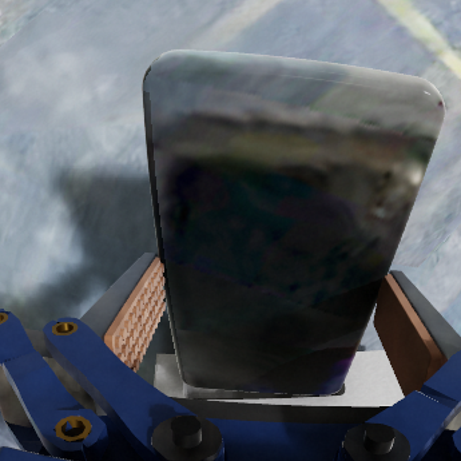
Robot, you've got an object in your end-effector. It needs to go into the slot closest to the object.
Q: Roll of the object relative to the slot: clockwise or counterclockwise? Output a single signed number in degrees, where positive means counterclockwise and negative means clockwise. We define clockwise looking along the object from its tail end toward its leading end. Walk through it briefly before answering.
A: Across its leading end, its midline runs from x=190, y=380 to x=331, y=389
Matched to the slot, that would run from x=190, y=387 to x=330, y=383
So it's rolled about 6° clockwise
So: -6
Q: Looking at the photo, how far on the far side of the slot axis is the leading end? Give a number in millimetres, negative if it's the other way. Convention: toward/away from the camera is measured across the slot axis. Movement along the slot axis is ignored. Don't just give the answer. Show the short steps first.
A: Leading end at x=261, y=386, slot at x=265, y=387
Gap along the axis ≈ 1.4 mm
Pushed straight in, it lands at x=260, y=387
Its miss has a component of 0.9 px closer to the camera
Scale that way ≈ 1.68 px/mm
Offset = 0.9 / 1.68 = 0.5 mm
So: -0.5
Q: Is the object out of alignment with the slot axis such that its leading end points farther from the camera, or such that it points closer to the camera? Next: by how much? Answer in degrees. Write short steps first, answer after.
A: Leading end at x=261, y=386
50 mm back along its center line: x=266, y=328
If it were straight, that would be at x=268, y=320
The difference has a component of 7.7 px closer to the camera
At about 1.87 px/mm, that's 7.7 / 1.87 = 4.1 mm
Its tail end leans asin(4.1 / 50) = 5° that way, so its leading end points farther from the camera
So: 5° farther
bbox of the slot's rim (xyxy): [182, 373, 347, 399]
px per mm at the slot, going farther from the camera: 1.7
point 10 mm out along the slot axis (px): x=266, y=376
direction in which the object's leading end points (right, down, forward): [-0.15, 0.70, 0.70]
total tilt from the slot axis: 5°
